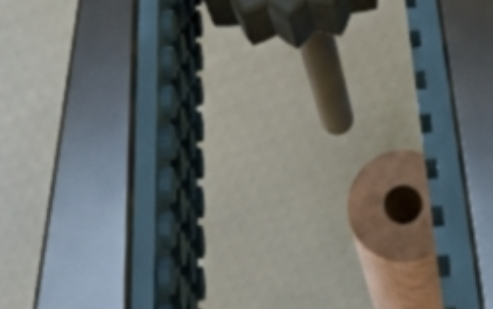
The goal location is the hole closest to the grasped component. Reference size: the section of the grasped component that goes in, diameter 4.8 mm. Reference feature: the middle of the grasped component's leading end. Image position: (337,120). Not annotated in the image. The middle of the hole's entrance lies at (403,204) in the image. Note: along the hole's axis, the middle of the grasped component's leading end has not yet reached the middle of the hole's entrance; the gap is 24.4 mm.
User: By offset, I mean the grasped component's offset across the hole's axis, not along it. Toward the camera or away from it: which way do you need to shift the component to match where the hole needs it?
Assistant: Toward
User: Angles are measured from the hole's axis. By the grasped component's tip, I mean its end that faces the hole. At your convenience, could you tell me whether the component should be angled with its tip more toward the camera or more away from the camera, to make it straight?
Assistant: Toward
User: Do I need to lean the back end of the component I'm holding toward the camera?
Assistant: No.
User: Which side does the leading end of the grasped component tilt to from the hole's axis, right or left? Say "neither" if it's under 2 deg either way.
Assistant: neither
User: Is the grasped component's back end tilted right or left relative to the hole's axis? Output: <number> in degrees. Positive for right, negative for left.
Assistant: 0
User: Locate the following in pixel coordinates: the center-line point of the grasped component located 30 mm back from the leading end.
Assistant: (313,30)
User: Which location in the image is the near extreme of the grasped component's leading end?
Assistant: (341,136)
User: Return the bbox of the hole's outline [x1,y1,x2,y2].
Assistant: [384, 185, 422, 223]
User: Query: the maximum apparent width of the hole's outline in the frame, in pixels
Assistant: 38 px
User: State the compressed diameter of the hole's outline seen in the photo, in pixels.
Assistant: 38 px
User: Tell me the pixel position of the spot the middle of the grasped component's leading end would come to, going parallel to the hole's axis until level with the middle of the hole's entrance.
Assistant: (355,184)
